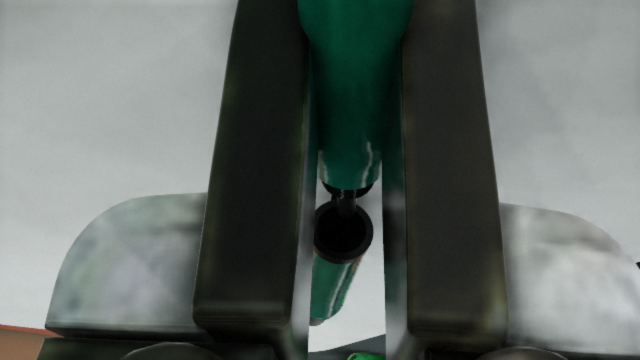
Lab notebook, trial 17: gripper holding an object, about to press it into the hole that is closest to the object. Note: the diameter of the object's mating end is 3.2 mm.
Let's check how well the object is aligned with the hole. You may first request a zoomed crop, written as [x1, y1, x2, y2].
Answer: [260, 100, 480, 320]
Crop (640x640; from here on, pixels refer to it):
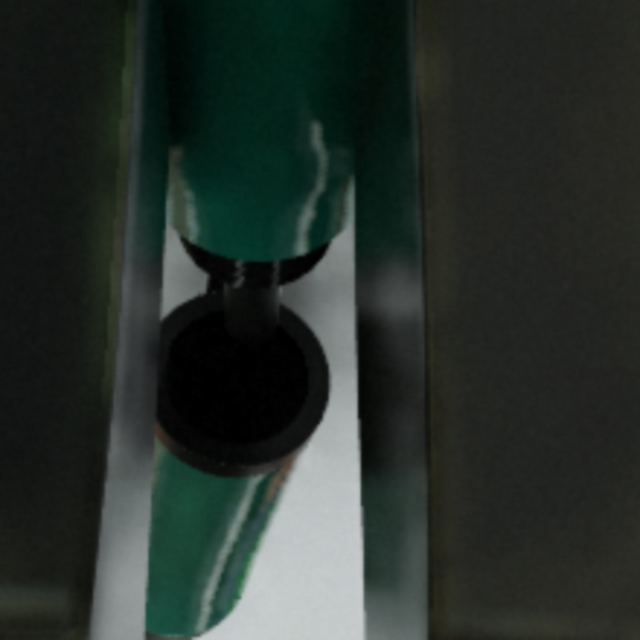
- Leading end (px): (251, 320)
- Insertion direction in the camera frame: [-0.10, 0.47, 0.88]
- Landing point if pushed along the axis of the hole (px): (249, 325)
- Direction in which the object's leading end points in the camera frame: [0.03, 0.39, 0.92]
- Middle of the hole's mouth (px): (236, 375)
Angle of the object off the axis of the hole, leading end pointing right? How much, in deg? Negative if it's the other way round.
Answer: 5
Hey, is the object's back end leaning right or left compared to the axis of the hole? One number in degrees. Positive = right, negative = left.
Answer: -5
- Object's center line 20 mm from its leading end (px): (257, 178)
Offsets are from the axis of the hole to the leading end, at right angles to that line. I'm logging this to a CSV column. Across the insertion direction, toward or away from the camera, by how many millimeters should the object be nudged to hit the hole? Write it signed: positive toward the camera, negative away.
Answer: 3.4
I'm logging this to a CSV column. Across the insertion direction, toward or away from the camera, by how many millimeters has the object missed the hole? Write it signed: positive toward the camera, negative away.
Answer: -3.4
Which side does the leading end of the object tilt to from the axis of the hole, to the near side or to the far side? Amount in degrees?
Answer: 7 deg to the far side
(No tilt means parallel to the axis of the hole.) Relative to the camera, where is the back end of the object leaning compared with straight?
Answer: Toward the camera
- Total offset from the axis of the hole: 3.4 mm
